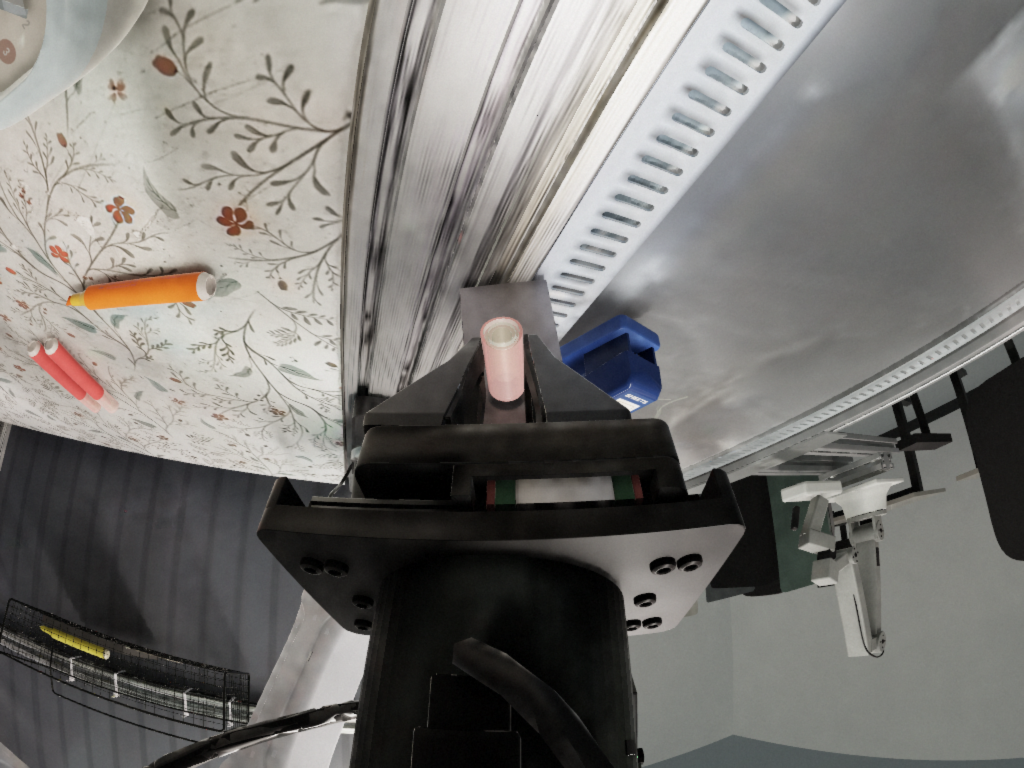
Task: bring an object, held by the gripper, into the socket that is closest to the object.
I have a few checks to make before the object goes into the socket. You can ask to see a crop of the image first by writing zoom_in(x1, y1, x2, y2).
zoom_in(440, 320, 570, 450)
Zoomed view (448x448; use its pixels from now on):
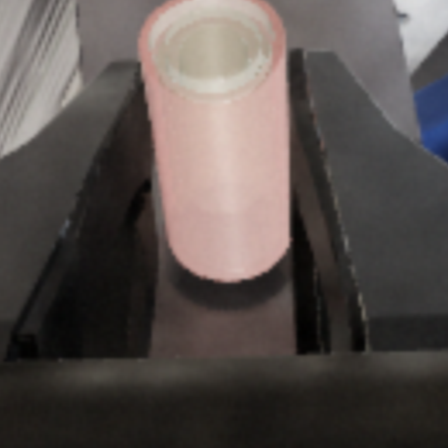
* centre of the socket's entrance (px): (229, 245)
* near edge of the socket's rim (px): (233, 311)
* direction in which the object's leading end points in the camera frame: [0.04, 0.53, 0.85]
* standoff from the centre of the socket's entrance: 0.0049 m
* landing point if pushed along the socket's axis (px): (230, 244)
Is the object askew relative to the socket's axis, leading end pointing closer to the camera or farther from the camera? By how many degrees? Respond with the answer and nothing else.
closer, 7.0 degrees
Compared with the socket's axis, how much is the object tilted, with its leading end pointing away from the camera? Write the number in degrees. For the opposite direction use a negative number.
-7.0
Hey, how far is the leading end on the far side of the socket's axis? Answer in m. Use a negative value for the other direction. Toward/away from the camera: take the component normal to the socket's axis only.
0.0002
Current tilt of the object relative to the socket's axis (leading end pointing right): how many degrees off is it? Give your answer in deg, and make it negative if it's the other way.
1.2
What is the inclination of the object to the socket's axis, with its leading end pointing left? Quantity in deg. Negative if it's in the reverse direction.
-1.2
